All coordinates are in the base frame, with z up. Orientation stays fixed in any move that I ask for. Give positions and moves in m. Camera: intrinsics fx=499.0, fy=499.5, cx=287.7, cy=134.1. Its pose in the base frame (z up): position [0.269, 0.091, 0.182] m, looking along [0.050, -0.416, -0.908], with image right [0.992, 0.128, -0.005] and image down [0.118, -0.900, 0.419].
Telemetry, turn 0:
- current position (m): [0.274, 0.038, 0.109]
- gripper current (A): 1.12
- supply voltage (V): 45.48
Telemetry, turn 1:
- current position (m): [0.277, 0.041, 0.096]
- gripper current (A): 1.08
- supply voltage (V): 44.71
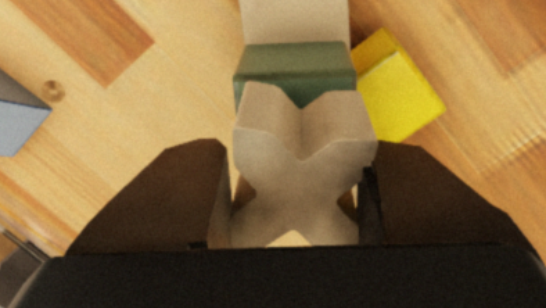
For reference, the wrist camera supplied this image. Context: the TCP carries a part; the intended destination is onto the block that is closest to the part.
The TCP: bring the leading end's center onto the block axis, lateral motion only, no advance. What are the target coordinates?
[0.277, 0.038, 0.096]
